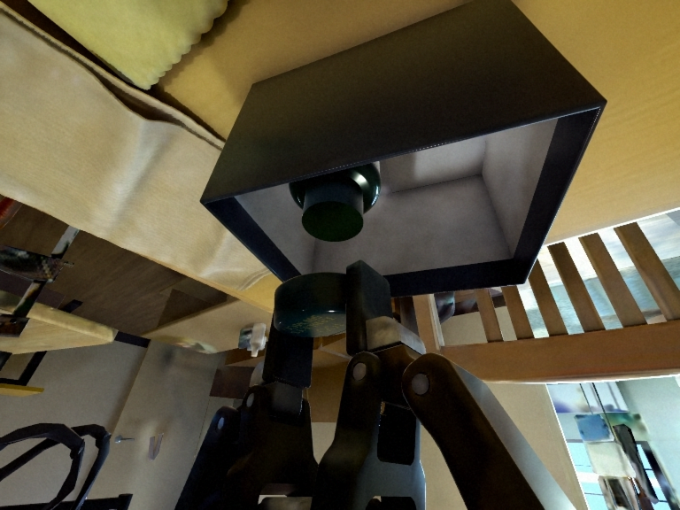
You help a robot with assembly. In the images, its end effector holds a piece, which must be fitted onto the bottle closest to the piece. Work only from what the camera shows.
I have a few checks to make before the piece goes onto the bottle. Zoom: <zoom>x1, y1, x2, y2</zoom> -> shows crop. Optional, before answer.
<zoom>210, 130, 430, 350</zoom>
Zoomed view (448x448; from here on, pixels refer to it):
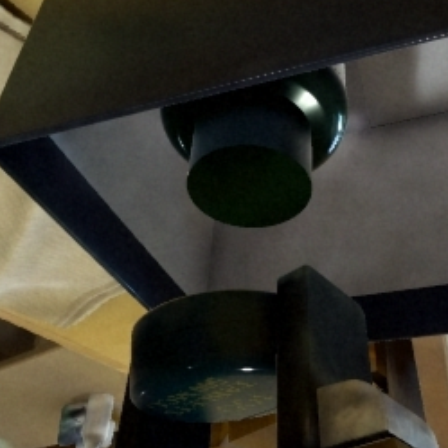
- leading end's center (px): (223,328)
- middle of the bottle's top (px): (249,190)
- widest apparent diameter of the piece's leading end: 182 px
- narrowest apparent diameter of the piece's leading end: 71 px
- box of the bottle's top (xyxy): [186, 145, 311, 227]
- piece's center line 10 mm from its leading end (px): (227,373)
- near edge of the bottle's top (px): (253,144)
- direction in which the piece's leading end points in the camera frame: [-0.11, -0.86, 0.49]
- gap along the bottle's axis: 35.1 mm
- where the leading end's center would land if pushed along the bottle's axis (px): (234,203)
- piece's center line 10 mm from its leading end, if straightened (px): (220,372)
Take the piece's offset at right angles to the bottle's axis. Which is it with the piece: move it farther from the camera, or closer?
Move it closer to the camera, 5.4 mm.
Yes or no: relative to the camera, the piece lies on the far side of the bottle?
Yes
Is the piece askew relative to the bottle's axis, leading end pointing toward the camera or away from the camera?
toward
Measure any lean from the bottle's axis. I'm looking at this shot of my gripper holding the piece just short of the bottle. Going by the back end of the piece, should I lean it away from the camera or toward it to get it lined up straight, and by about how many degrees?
Toward the camera, 4°
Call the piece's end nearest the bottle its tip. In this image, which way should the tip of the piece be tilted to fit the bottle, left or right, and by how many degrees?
Right, 9 degrees
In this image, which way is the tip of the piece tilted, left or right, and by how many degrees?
Left, 9 degrees
